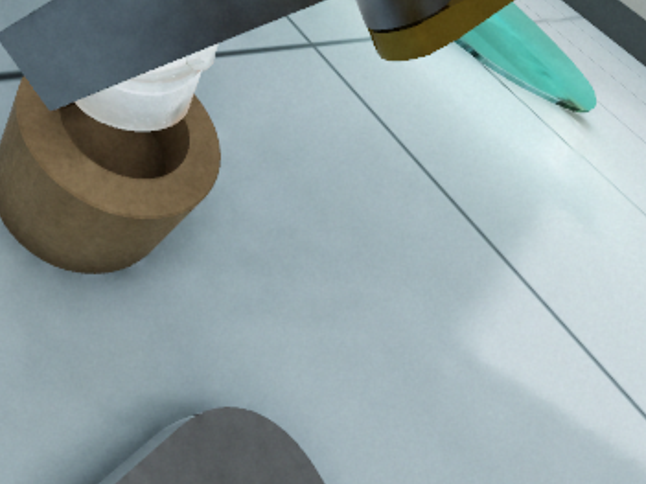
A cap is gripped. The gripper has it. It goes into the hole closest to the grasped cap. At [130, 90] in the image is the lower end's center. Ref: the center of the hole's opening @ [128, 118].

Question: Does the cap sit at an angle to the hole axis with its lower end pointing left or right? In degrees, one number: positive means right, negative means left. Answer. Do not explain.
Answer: 14

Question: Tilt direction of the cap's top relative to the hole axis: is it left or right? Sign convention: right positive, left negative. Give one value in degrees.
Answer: -14

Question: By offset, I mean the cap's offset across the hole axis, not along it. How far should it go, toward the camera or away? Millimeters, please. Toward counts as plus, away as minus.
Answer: +1.9 mm

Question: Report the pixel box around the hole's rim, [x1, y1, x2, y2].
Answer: [59, 68, 189, 179]

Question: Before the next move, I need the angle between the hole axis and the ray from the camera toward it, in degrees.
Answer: 46 degrees

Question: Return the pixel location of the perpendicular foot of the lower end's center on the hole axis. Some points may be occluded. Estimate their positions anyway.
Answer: [139, 100]

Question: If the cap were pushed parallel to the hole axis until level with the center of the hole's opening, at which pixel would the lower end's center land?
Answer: [119, 108]
